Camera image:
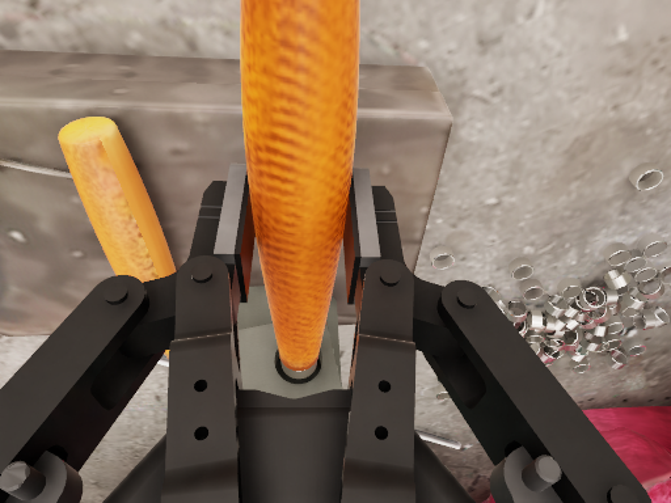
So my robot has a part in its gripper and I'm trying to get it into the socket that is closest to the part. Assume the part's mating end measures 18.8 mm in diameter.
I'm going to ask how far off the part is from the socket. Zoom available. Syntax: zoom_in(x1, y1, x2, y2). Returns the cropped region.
zoom_in(240, 280, 380, 420)
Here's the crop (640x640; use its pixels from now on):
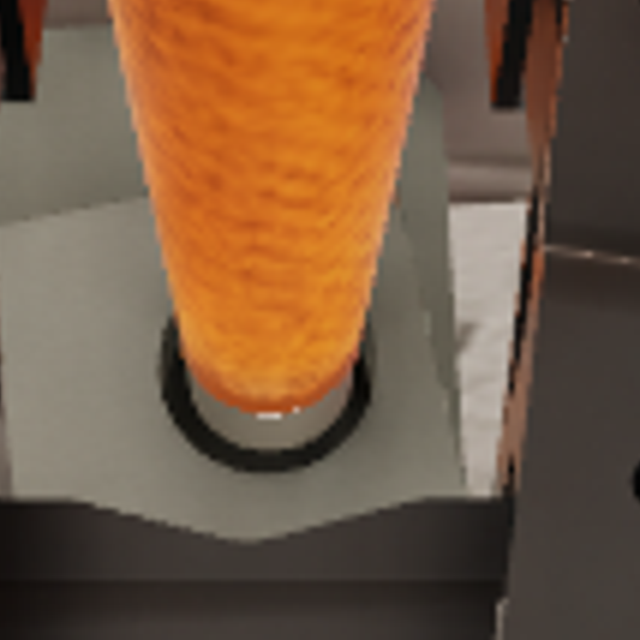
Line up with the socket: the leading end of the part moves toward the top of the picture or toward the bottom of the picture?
Up
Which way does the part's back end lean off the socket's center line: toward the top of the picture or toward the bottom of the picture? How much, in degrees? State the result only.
12° up
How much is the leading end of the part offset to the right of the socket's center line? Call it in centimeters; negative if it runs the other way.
0.0
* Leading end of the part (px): [270, 379]
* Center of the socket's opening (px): [268, 363]
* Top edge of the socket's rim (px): [272, 256]
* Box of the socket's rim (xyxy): [158, 257, 376, 474]
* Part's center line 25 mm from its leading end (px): [271, 267]
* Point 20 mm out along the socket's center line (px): [268, 313]
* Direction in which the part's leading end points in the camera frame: [-0.06, 0.63, 0.78]
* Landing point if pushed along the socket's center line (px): [270, 387]
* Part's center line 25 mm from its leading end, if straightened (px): [271, 316]
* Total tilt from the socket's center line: 12°
